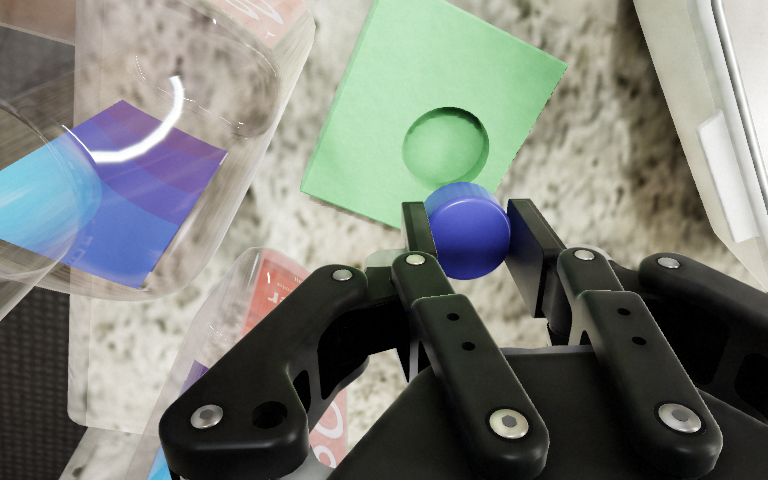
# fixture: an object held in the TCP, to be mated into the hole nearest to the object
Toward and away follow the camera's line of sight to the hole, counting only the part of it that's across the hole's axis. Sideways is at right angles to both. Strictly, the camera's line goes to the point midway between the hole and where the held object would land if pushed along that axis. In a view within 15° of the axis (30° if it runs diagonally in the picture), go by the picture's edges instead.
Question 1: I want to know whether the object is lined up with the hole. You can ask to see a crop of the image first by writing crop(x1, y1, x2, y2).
crop(280, 100, 520, 340)
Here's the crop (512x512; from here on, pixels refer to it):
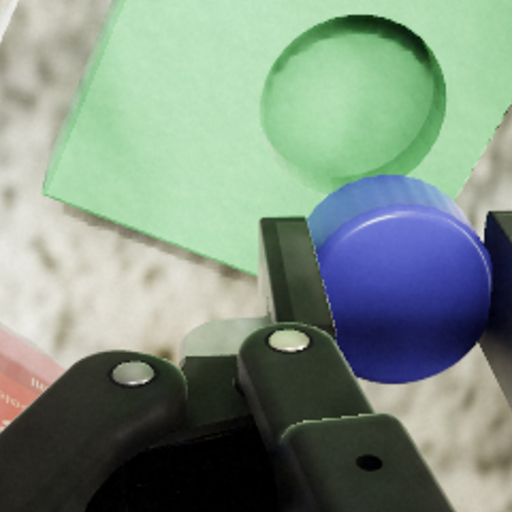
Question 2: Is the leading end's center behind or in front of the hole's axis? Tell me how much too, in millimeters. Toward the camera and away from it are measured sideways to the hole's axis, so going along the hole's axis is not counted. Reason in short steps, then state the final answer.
Leading end at (383, 263), hole at (353, 108)
Gap along the axis ≈ 30.5 mm
Pushed straight in, it lands at (352, 194)
Its miss has a component of 75.9 px away from the viewer
Scale that way ≈ 4.9 px/mm
Offset = 75.9 / 4.9 = 15.5 mm
So: 15.5 mm behind
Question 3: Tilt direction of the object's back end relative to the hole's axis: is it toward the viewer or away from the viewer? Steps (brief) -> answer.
Leading end at (383, 263)
10 mm back along its center line: (393, 285)
If it were straight, that would be at (395, 291)
The difference has a component of 6.3 px toward the viewer
At about 5.44 px/mm, that's 6.3 / 5.44 = 1.2 mm
Its back end leans asin(1.2 / 10) = 7° that way, so its leading end points away from the viewer
So: toward
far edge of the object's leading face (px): (420, 338)
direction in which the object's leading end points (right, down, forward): [-0.02, -0.37, 0.93]
